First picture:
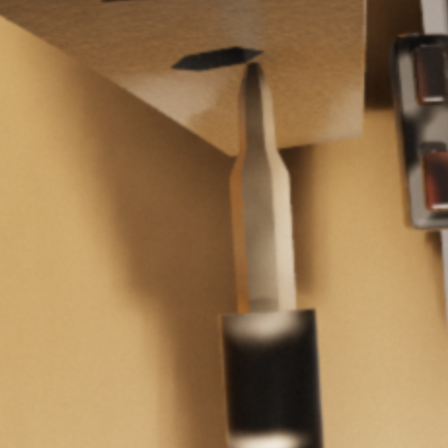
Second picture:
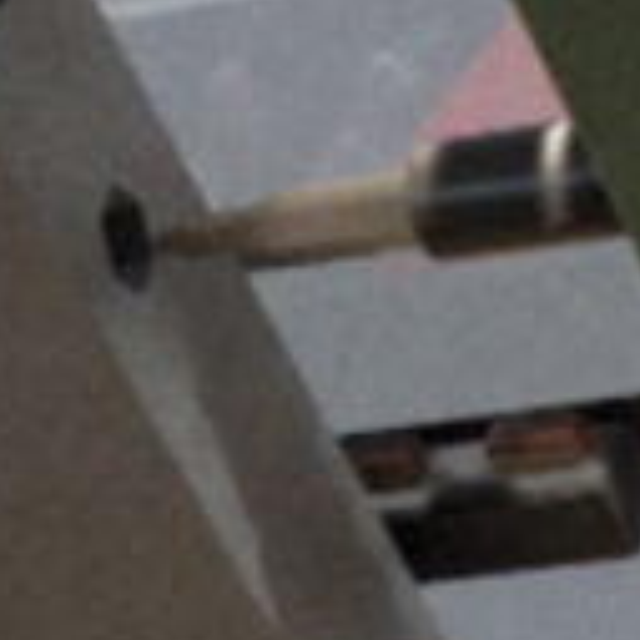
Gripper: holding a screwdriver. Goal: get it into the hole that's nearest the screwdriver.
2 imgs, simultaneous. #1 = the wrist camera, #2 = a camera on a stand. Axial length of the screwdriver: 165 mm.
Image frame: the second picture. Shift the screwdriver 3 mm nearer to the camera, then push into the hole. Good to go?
No. Tilt the screwdriver's rear end 5.1 degrees further from the camera, pivoting on its leading end. Then make that move, and slide it straight in.
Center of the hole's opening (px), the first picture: (216, 59)
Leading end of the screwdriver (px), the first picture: (252, 63)
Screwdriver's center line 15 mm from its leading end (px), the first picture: (264, 263)
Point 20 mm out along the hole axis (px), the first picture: (259, 332)
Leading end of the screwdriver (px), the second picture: (157, 244)
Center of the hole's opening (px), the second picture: (127, 240)
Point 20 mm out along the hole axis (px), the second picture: (442, 181)
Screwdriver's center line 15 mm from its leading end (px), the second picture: (381, 210)
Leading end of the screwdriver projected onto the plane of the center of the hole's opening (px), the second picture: (152, 245)
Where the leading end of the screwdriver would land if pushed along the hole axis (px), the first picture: (252, 60)
